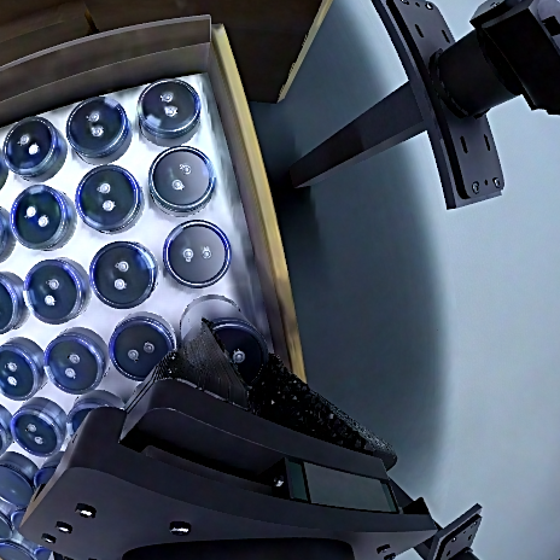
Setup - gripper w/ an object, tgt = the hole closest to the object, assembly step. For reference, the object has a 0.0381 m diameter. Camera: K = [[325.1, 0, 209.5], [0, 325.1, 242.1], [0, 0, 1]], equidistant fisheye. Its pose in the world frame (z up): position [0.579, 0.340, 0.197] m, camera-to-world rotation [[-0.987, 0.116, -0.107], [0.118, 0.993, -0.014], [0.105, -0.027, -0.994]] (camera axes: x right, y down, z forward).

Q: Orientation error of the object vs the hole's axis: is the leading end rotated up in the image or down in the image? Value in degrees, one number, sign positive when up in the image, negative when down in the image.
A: +3
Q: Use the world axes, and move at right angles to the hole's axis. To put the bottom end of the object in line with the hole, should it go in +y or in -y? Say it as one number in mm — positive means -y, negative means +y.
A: +0.5
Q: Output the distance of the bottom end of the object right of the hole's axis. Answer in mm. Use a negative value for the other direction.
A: -0.6
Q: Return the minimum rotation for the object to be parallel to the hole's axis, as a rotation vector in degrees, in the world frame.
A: [3, 1, 0]
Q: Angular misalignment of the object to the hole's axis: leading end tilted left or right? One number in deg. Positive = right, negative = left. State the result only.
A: -2
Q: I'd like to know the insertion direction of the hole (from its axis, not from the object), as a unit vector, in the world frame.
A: [0.00, 0.00, -1.00]
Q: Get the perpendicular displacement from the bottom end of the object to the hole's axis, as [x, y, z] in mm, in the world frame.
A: [-0.7, -0.5, 0.0]
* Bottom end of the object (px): (212, 330)
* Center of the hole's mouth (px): (212, 325)
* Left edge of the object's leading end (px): (180, 331)
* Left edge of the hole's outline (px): (180, 326)
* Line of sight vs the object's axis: 19 degrees
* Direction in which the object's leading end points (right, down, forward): [-0.14, -0.03, 0.99]
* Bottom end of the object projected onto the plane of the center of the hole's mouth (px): (211, 326)
